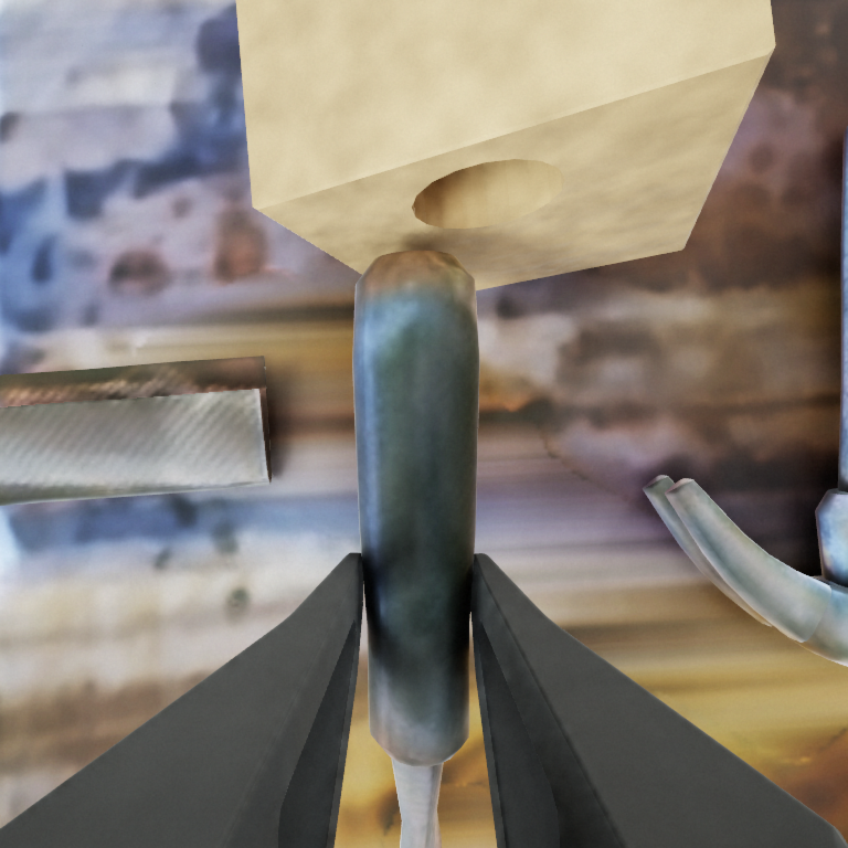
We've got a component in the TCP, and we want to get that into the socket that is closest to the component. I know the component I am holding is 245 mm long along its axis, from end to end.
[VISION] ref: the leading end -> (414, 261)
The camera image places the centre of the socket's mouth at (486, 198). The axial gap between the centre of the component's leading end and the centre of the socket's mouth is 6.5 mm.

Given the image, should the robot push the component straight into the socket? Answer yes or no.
No. Swing the component's tail end 5 degrees right and 5 degrees closer to the camera, pivoting on its leading end. Move the component 16 mm right and 11 mm closer to the camera. Then slide it straight in.
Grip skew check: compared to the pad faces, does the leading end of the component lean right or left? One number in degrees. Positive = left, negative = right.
1
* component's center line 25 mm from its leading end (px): (415, 375)
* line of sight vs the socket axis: 64 degrees
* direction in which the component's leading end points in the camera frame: [-0.01, -1.00, -0.06]
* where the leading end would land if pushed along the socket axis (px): (412, 232)
